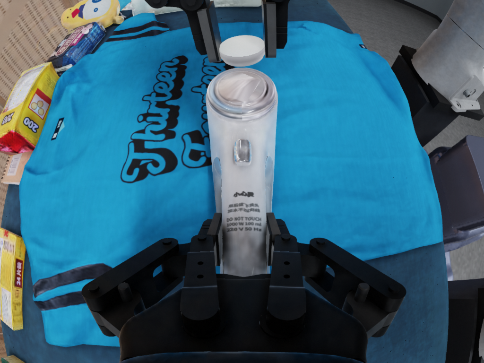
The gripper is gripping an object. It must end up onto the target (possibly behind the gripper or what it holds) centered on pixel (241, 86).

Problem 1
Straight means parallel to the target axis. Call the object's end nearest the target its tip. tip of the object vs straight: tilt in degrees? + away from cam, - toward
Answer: -4°
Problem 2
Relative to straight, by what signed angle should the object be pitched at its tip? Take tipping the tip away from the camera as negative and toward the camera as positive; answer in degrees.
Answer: -4°
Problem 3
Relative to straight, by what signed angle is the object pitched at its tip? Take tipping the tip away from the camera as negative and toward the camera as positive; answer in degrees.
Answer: +4°
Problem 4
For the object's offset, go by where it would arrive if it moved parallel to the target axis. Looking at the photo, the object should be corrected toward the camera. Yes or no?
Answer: No
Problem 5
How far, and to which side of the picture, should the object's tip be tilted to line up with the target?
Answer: 5° to the left
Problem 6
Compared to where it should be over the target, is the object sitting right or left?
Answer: right
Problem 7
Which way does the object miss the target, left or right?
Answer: right
